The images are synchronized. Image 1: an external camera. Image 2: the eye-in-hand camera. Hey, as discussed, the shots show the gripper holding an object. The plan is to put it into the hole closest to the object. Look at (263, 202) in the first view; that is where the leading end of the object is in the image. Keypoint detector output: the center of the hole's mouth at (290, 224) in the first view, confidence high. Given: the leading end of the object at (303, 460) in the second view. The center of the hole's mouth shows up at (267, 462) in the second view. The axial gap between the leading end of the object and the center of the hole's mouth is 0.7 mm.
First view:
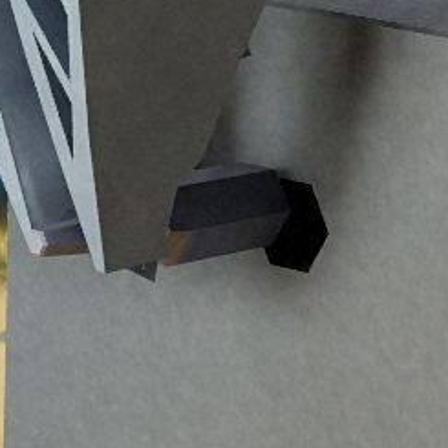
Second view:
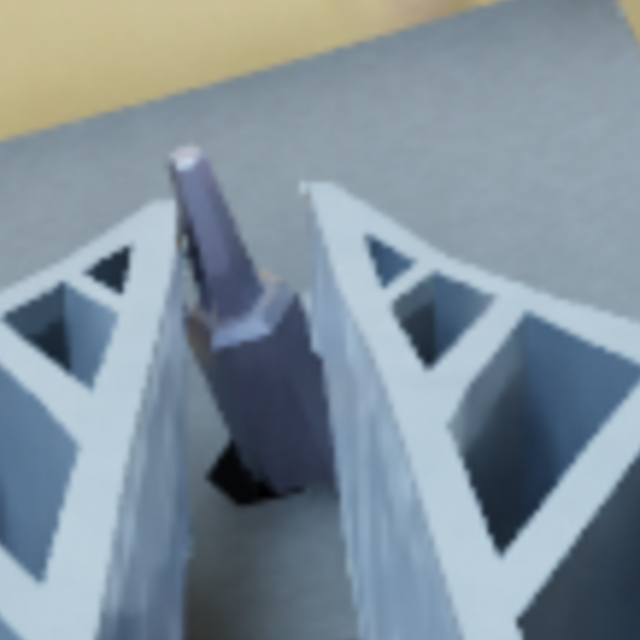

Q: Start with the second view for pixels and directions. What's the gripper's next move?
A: Move the object 2.1 mm left and 1.9 mm to the far side. Then guide it straight in.
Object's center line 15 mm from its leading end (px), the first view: (131, 227)
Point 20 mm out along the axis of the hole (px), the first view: (106, 262)
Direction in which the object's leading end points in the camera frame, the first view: [0.52, -0.10, 0.85]
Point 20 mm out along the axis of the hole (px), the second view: (172, 217)
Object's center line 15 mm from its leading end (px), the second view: (227, 283)
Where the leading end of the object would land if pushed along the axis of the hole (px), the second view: (306, 467)
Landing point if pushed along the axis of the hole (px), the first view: (268, 201)
